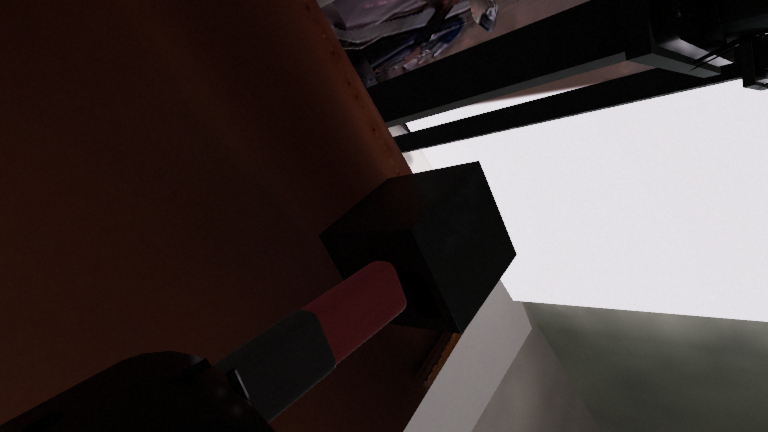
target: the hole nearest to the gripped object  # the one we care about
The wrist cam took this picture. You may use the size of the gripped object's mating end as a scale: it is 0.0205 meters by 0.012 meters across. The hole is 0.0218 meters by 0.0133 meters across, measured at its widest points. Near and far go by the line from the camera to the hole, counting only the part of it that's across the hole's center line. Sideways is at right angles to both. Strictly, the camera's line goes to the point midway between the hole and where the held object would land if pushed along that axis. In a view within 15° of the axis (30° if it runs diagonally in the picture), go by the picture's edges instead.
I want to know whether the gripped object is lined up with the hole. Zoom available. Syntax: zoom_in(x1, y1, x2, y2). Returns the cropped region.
zoom_in(180, 142, 470, 432)
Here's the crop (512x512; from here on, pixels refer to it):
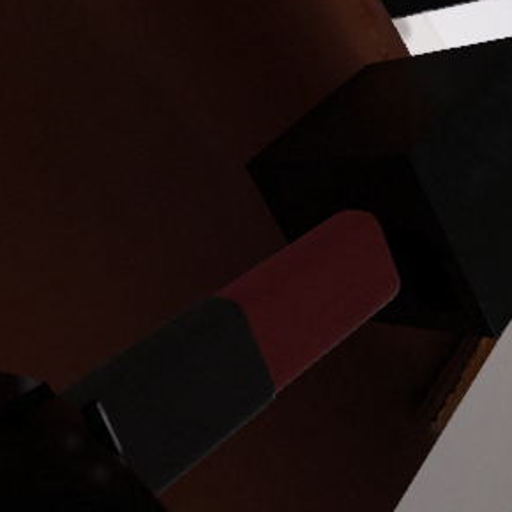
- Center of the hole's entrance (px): (424, 271)
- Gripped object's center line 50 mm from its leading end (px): (180, 396)
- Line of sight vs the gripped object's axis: 55.3°
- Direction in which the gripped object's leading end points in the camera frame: [0.67, -0.41, 0.62]
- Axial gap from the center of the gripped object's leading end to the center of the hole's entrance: 5.2 mm
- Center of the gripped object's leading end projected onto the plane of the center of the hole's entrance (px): (391, 230)

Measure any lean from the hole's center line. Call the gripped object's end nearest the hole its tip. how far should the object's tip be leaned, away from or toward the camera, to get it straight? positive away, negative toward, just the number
-2.4°

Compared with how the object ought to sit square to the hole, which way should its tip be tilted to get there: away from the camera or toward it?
Toward it

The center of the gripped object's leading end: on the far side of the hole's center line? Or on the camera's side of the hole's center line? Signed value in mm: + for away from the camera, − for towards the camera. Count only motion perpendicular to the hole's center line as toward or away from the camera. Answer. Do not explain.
-3.1

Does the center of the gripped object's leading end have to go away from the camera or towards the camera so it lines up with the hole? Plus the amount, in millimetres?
Away, 3.1 mm

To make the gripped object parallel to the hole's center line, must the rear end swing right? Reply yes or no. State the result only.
Yes

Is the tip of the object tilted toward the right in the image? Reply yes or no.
yes
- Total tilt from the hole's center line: 8.4°
